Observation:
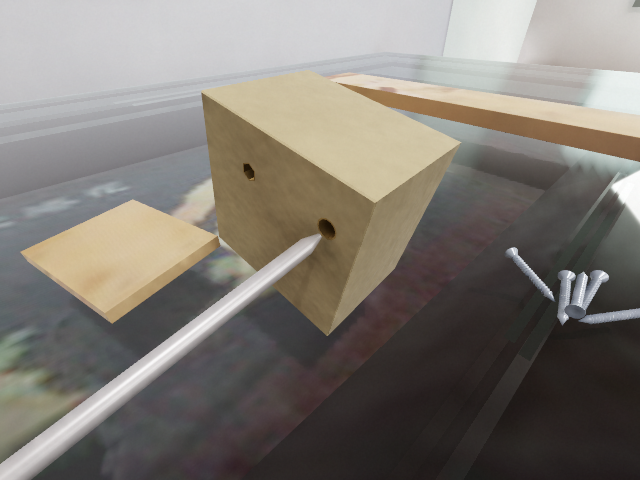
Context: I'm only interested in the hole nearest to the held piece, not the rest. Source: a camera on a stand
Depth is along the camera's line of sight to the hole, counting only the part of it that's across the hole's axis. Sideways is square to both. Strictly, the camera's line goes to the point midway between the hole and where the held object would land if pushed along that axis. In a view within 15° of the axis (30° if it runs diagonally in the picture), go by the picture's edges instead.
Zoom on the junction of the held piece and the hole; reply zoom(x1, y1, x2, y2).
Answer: zoom(230, 180, 370, 320)
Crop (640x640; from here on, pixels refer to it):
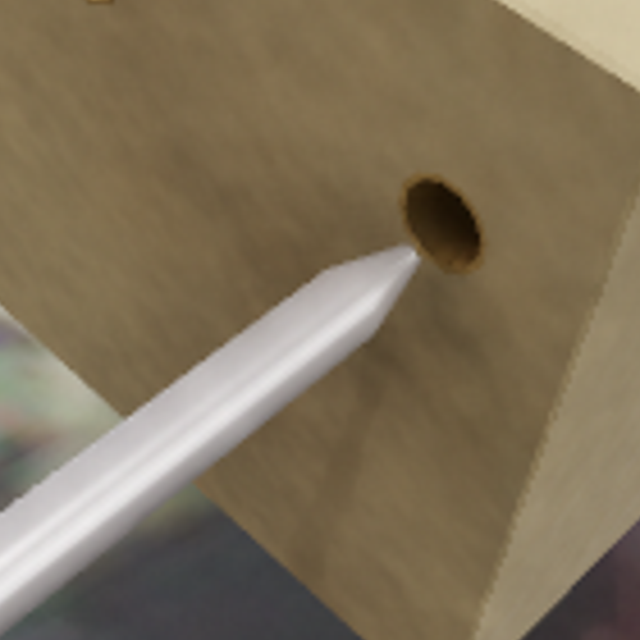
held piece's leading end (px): [409, 256]
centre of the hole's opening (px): [441, 224]
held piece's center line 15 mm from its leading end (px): [242, 384]
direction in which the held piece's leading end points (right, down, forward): [0.66, -0.52, 0.55]
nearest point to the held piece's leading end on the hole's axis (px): [432, 230]
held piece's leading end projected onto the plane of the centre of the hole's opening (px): [417, 250]

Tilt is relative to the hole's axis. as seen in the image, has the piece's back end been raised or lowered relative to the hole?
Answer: it's been lowered.

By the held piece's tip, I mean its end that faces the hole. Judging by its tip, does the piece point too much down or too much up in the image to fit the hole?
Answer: up

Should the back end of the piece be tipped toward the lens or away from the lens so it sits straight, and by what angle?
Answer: Toward the lens, 2.9°

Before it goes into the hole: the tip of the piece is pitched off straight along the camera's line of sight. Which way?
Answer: Toward the lens

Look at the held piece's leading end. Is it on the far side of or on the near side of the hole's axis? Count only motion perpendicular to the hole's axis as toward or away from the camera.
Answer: far side

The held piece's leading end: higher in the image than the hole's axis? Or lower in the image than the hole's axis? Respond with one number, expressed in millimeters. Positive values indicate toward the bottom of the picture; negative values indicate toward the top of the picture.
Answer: 0.5
